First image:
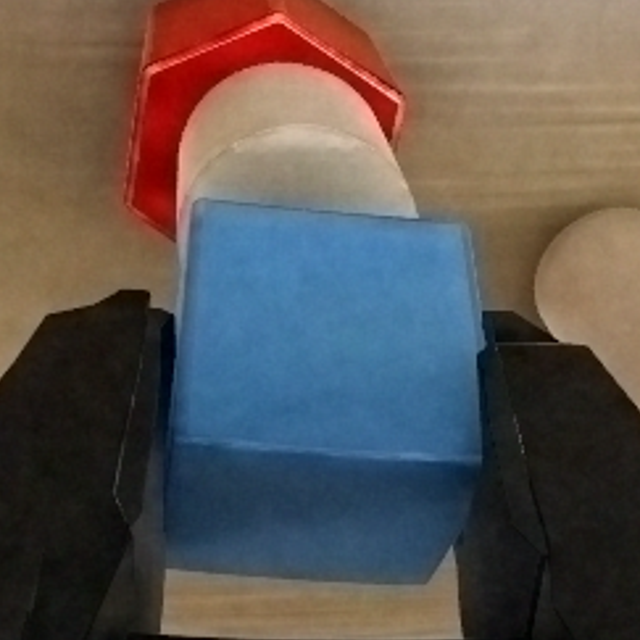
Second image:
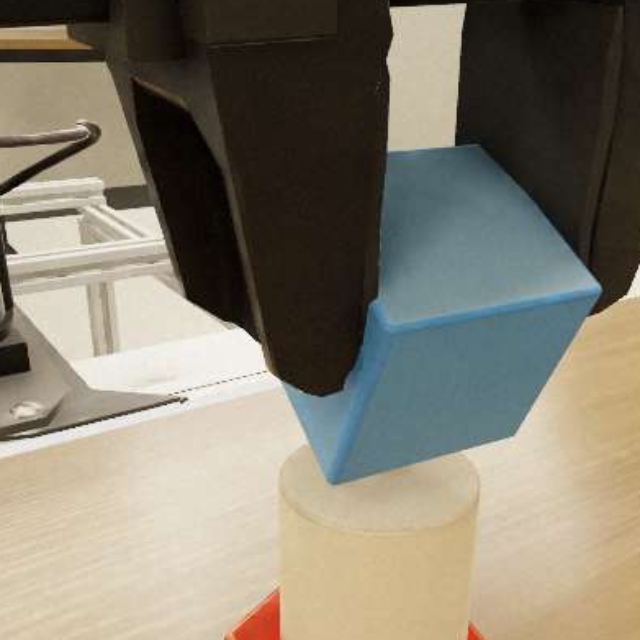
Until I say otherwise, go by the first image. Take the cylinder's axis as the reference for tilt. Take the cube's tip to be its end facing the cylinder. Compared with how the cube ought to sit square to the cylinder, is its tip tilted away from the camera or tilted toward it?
Toward it
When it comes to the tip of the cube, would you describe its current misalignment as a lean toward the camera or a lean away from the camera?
Toward
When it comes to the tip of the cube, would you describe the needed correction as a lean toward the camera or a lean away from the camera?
Away
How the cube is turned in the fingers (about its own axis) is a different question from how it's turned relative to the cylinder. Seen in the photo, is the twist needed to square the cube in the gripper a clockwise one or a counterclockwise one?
It's a counterclockwise twist.
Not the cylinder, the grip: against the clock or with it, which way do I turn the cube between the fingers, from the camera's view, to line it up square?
against
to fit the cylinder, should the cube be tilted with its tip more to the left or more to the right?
left
